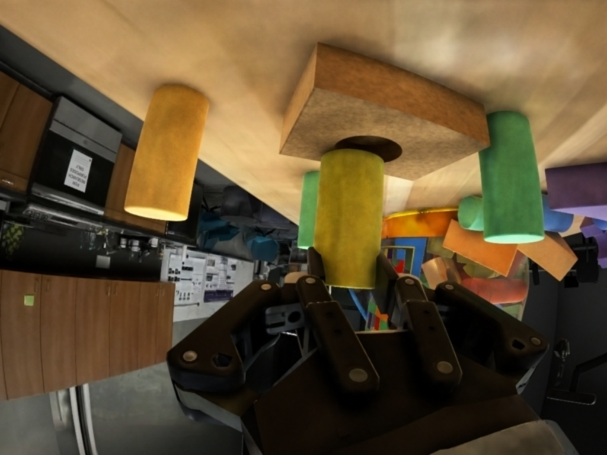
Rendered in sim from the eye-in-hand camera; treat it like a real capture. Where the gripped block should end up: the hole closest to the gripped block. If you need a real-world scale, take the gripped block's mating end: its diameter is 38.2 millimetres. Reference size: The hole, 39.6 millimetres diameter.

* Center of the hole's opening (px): (367, 151)
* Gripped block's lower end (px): (352, 160)
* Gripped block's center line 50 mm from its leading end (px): (346, 243)
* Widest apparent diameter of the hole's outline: 69 px
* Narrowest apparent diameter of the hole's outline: 28 px
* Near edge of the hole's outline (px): (369, 135)
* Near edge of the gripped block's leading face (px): (352, 148)
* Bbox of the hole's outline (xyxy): [333, 135, 402, 163]
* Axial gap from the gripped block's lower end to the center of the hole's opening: 2 mm
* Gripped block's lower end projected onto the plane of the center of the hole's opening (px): (352, 157)
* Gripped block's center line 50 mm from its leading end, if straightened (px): (348, 243)
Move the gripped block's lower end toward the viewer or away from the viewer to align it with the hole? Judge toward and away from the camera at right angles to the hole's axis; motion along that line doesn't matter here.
Toward
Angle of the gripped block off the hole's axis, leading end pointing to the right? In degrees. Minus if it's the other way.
1
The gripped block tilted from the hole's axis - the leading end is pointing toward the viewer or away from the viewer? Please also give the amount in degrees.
Toward, 1°
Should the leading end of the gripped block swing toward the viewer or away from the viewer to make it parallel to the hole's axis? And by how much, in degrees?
Away, 1°
